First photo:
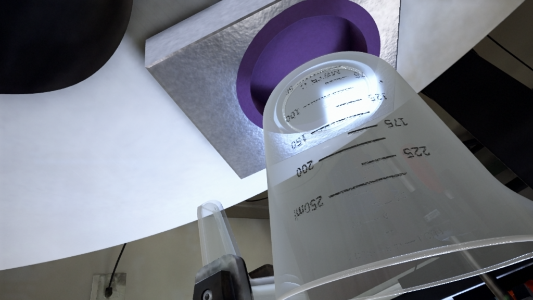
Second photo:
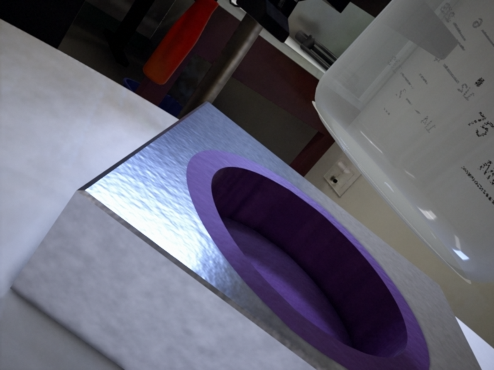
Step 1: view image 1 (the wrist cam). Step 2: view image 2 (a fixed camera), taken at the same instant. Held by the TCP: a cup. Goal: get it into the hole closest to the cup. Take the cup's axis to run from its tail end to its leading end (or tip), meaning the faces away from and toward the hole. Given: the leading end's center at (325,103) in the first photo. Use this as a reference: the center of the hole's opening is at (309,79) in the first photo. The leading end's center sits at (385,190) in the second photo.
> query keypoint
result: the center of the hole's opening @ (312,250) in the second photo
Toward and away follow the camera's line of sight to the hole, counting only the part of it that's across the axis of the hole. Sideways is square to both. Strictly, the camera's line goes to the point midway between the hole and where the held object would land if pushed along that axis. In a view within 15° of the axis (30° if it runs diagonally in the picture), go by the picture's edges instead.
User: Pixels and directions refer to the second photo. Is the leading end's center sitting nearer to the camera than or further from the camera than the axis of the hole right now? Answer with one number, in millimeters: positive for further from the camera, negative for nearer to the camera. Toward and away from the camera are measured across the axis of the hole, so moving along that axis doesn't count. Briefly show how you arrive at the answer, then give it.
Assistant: The second photo: leading end at (385,190), hole at (312,250)
The first photo: leading end at (325,103), hole at (309,79)
Let g be the gap along the axis, d the offset away from the second photo's camera, and s the offset to the right in the second photo
s ≈ 3.0 mm
In the second photo it looks 25.3 mm out along the axis: 0.94 g + 0.33 d = 25.3
In the first photo it looks 0.0 mm across the axis (right is positive): -0.54 d - 0.84 s = 0.0
Solving: g = 28.6 mm, d = -4.7 mm
=> -4.7

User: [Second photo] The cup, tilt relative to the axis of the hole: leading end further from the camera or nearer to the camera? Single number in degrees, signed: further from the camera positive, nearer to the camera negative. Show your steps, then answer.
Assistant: If it were straight, the cup would be seen about 82° from end-on
It's seen about 86° from end-on
Its tail end leans 86 - 82 = 4° further from the camera, so its leading end points nearer to the camera
=> -4

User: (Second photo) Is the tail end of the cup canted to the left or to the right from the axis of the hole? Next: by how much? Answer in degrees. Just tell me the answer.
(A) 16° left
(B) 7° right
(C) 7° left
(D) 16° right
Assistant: B

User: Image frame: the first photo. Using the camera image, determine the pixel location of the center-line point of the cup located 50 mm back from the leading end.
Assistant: (360,188)

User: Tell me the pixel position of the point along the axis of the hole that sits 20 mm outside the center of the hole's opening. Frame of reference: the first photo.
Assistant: (323,99)

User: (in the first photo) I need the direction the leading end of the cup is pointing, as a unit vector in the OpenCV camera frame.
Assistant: [-0.15, -0.79, 0.59]

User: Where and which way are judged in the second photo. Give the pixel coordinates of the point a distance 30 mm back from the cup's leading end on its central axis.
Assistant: (480,114)

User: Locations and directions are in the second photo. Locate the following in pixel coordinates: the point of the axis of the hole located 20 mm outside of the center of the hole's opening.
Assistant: (357,202)

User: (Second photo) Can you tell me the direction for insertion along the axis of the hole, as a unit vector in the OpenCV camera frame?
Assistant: [-0.61, 0.73, 0.32]

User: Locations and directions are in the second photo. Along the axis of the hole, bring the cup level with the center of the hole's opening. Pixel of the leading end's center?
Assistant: (316,261)

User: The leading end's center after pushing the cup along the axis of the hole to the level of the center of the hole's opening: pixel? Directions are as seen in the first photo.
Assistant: (305,73)
